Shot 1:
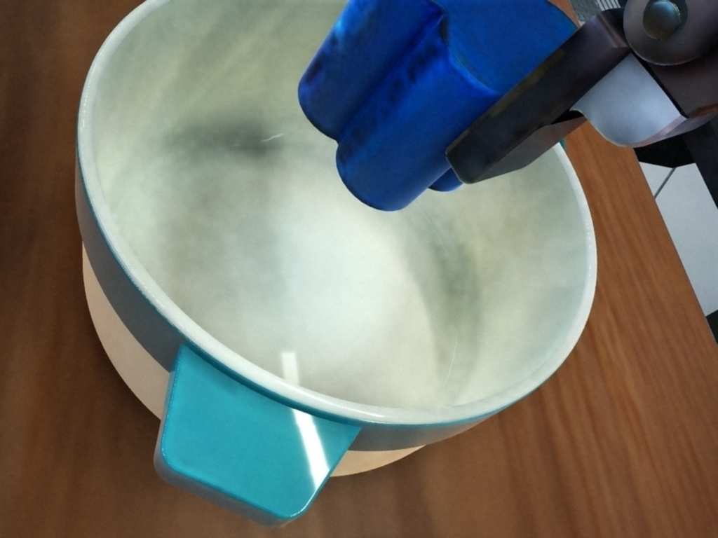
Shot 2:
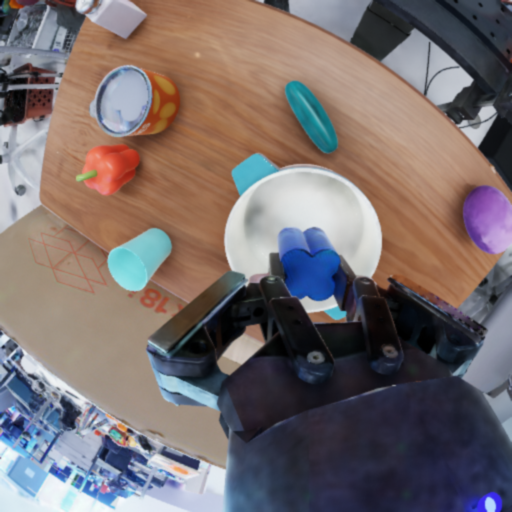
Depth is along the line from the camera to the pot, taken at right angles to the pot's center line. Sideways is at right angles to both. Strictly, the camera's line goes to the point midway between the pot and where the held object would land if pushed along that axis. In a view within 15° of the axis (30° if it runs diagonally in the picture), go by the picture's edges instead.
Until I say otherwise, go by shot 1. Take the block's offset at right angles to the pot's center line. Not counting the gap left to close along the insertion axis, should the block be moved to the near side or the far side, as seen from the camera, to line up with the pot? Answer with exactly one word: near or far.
near
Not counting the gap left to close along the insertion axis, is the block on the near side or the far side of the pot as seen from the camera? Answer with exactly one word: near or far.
far
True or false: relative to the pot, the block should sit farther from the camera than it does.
False
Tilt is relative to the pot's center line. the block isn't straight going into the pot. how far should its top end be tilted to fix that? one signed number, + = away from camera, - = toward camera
+3°
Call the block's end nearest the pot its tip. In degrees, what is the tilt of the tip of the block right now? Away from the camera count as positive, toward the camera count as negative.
+3°
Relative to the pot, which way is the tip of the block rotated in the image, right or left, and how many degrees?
Left, 8 degrees
